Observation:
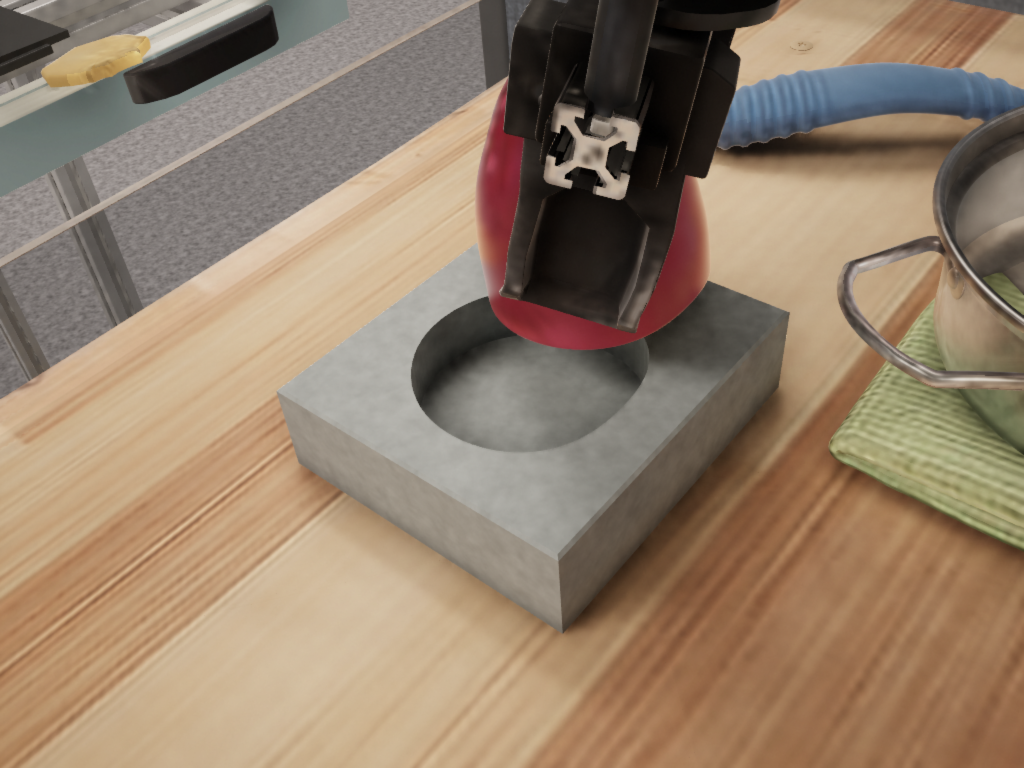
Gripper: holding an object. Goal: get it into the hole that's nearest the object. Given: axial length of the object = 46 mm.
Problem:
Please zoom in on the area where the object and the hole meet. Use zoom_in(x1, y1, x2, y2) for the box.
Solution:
zoom_in(320, 10, 920, 610)
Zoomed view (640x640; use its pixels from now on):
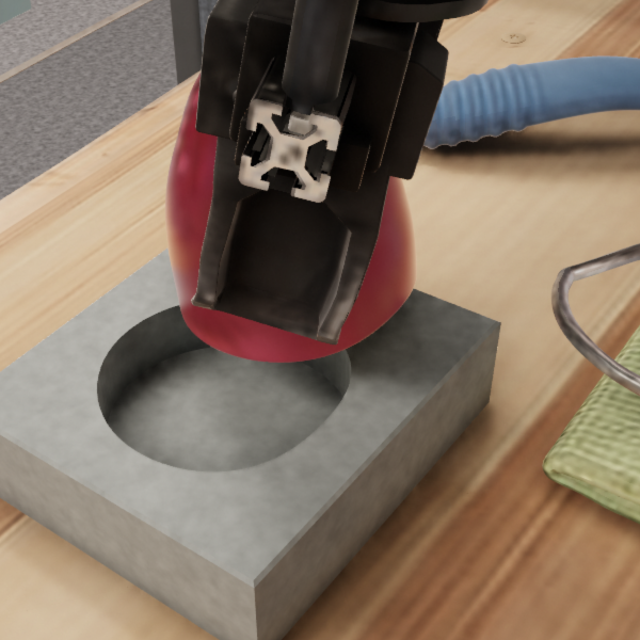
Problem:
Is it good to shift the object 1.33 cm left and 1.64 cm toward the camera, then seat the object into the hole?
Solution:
No. Tilt the object's top 5 deg right and 3 deg toward the camera, pivoting on its bottom. Then make that move, and guide it straight in.
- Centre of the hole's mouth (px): [222, 377]
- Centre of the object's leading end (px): [296, 287]
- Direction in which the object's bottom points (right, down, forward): [0.15, 0.76, 0.63]
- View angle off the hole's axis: 48 deg
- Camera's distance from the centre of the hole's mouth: 18.0 cm
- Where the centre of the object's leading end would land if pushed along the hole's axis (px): [296, 312]
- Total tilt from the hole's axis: 6 deg
